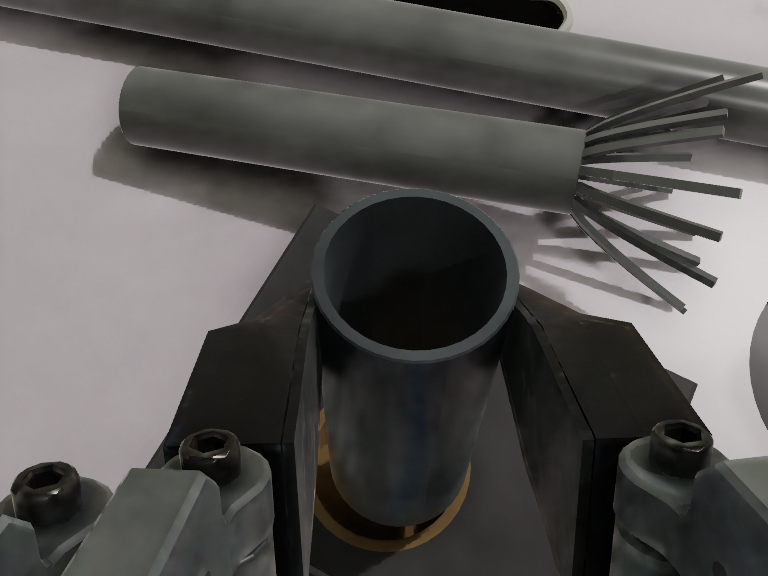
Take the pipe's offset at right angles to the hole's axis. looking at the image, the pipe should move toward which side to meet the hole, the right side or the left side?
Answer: the left side
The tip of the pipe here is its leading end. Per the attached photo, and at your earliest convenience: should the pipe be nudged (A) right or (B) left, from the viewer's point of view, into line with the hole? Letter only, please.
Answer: B
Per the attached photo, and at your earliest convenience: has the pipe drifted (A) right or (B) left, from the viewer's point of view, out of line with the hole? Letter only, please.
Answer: A
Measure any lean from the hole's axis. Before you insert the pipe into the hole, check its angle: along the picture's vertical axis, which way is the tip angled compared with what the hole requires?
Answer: Down
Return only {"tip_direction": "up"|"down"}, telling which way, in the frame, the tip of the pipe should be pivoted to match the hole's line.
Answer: {"tip_direction": "up"}
